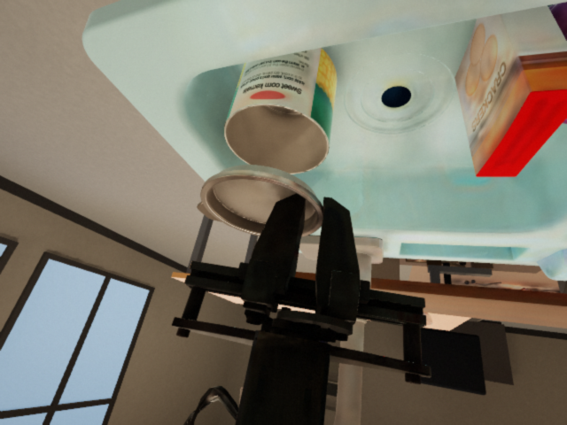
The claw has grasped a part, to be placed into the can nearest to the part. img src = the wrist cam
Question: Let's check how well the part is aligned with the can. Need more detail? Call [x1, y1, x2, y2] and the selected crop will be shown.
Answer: [150, 20, 370, 240]
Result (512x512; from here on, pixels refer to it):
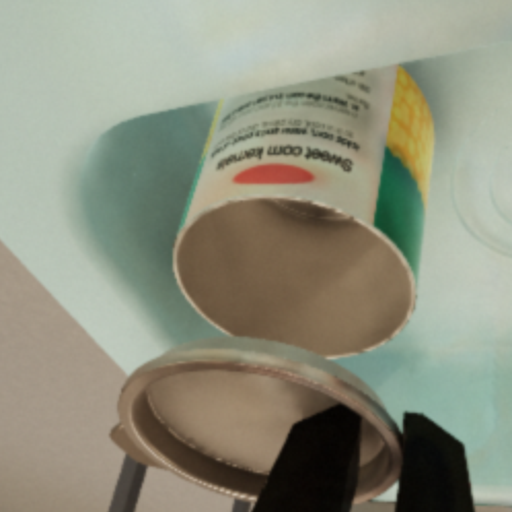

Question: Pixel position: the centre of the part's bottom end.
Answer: [268, 413]

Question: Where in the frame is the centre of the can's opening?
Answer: [293, 290]

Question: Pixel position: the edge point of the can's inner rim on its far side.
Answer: [279, 353]

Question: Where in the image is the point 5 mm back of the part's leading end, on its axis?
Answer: [263, 433]

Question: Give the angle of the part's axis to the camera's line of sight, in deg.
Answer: 60

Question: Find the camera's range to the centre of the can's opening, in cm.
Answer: 16.6 cm

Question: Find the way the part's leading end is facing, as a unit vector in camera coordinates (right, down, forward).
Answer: [0.17, -0.86, 0.47]

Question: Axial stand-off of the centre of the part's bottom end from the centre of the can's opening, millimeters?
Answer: 34.6 mm

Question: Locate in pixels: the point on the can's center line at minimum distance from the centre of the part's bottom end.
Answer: [266, 413]

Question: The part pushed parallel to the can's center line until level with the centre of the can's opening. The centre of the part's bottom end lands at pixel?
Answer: [294, 290]

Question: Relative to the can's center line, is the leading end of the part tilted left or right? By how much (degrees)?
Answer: 1° right

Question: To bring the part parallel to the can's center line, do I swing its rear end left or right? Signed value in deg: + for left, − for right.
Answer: -1

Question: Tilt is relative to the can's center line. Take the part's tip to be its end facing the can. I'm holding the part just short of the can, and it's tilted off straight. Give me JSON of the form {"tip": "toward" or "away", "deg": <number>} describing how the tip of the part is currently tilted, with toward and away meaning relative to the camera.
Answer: {"tip": "away", "deg": 3}

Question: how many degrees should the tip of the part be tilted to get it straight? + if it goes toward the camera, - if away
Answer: +3°
